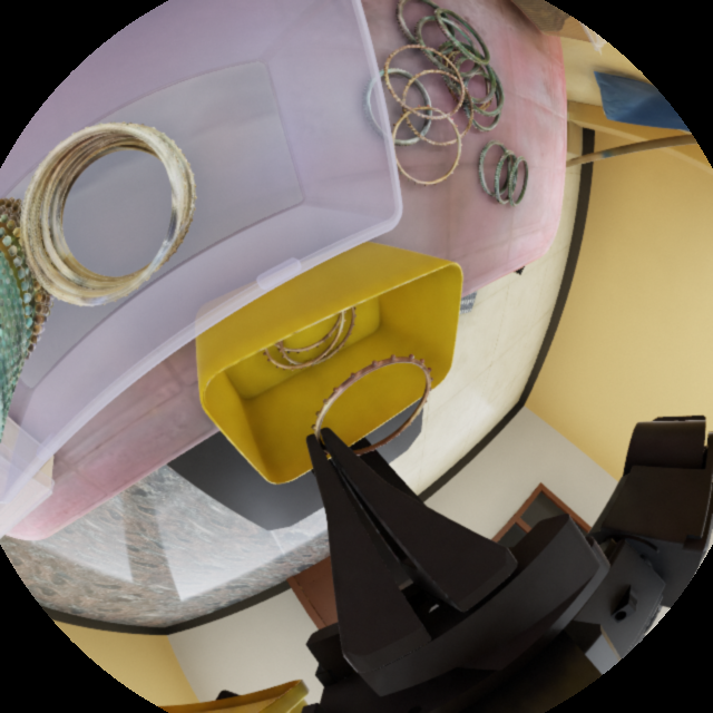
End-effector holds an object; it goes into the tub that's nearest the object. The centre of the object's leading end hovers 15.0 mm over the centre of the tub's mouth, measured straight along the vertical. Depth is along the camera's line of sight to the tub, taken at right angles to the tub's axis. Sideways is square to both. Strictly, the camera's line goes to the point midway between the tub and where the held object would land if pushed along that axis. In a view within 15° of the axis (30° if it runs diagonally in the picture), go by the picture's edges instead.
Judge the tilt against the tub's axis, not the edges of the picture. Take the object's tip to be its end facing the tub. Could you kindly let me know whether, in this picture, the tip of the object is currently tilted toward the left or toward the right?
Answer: The tip is tilted toward the right.
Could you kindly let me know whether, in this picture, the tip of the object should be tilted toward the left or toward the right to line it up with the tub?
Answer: The tip should be tilted toward the left.
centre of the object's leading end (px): x=375, y=410
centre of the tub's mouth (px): x=365, y=381
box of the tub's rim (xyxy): [191, 258, 462, 487]
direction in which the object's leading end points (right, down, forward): [-0.46, -0.56, 0.69]
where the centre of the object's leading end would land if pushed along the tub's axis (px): x=355, y=389
